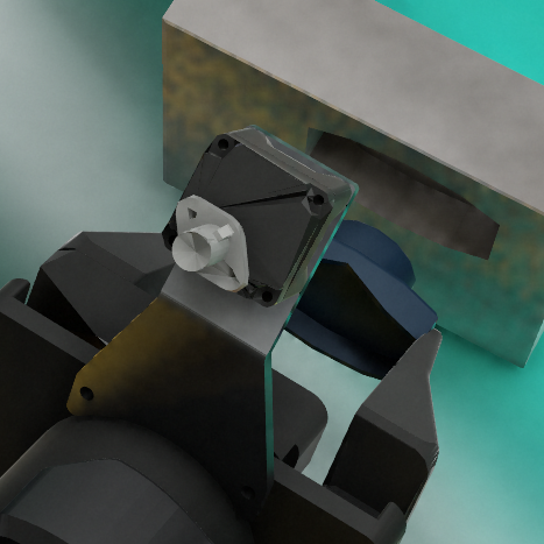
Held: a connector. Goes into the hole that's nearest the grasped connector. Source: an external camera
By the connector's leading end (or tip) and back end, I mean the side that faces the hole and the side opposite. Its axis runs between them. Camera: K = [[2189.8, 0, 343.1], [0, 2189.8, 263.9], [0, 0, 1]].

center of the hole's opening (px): (399, 194)
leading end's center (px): (369, 254)
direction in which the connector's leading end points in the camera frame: [0.49, -0.63, 0.61]
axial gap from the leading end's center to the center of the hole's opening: 17.9 mm
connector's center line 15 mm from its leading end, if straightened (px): (341, 301)
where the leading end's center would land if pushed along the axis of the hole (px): (401, 199)
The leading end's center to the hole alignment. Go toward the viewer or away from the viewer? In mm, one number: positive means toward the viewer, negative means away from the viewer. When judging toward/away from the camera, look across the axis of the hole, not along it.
+2.2
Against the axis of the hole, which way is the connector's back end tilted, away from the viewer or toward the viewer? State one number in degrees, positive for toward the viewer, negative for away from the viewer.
+15
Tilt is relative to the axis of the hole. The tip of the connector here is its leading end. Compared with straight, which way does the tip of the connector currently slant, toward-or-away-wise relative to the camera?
Away from the camera
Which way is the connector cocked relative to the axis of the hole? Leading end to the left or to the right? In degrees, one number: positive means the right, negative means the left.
+5
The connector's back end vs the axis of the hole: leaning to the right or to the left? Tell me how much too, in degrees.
5° left
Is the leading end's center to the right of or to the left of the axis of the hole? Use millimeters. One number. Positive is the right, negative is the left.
+1.3
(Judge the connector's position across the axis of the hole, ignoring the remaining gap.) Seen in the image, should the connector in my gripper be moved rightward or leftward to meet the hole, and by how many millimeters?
Leftward, 1.3 mm
